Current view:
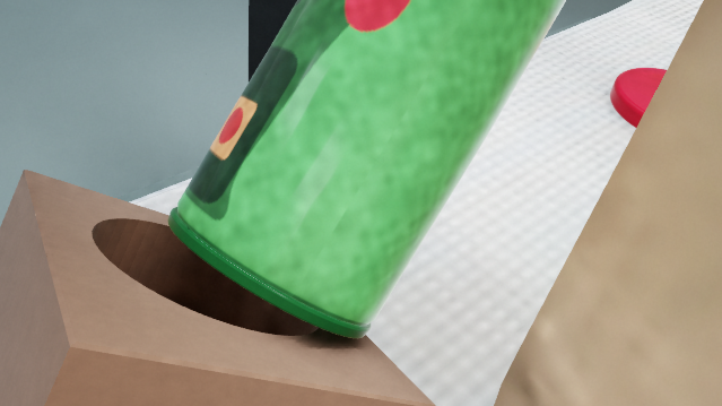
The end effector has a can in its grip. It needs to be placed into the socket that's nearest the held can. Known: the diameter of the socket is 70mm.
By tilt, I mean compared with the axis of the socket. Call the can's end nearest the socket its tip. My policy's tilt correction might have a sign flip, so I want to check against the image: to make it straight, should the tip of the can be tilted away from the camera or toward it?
The tip should be tilted away from the camera.
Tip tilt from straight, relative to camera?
5.1° toward the camera.
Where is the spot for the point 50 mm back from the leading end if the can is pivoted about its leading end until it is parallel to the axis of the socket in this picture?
(343, 122)
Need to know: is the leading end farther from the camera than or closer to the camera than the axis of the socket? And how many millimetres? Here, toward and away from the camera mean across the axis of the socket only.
farther, 0.7 mm
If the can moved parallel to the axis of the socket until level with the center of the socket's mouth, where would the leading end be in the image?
(261, 293)
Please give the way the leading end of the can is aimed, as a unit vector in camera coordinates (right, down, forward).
[-0.53, 0.85, 0.03]
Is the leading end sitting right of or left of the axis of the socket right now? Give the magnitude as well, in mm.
right, 15.0 mm
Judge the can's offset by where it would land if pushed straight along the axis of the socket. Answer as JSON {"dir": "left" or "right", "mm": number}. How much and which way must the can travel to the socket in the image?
{"dir": "left", "mm": 15.0}
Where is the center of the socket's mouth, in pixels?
(213, 273)
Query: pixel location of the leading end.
(269, 276)
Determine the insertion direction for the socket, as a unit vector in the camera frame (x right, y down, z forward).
[-0.45, 0.88, 0.14]
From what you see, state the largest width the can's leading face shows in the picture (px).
230 px
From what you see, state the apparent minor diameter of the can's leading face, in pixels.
40 px
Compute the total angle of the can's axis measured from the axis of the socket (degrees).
7.9°
